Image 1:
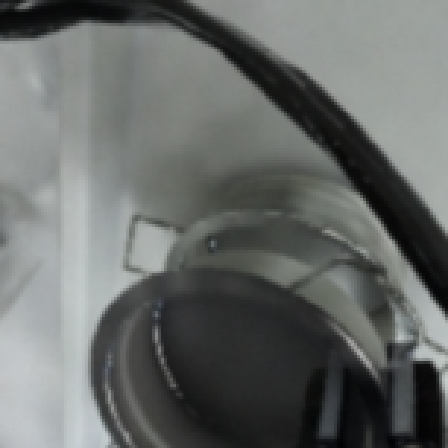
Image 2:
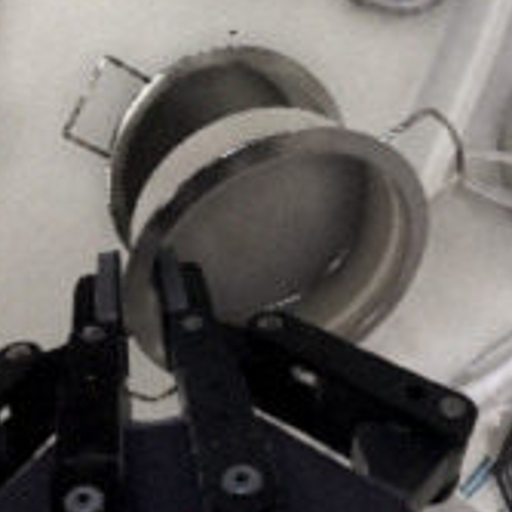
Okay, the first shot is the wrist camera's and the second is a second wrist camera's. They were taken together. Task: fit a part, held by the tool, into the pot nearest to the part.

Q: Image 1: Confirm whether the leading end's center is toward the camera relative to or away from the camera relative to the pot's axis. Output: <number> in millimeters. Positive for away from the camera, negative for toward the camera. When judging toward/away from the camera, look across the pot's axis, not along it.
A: -8.9
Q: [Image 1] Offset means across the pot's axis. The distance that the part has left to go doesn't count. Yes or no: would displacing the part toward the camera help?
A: No
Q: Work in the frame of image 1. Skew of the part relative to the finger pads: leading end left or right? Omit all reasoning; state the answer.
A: Right
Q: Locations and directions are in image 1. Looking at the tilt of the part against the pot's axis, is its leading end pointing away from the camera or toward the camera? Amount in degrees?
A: Away, 16°
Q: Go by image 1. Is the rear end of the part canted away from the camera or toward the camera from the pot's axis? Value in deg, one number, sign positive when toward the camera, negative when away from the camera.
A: 16
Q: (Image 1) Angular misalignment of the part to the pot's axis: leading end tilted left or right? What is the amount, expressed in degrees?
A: Right, 6°
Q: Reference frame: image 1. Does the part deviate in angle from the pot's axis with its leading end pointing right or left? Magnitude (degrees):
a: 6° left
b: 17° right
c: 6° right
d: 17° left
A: c
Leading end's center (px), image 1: (264,360)
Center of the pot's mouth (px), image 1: (281,313)
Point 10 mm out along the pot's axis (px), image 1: (274,333)
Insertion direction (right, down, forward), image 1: [0.30, -0.66, 0.69]
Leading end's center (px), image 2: (255,221)
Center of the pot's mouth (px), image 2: (237,178)
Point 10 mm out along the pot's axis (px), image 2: (247,184)
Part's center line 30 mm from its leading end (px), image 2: (287,277)
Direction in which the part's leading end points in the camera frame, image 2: [-0.22, -0.44, 0.87]
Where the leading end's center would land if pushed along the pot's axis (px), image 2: (226,199)
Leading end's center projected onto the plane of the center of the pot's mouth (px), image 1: (287,300)
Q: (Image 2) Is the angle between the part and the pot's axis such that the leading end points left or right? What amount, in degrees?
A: Right, 2°
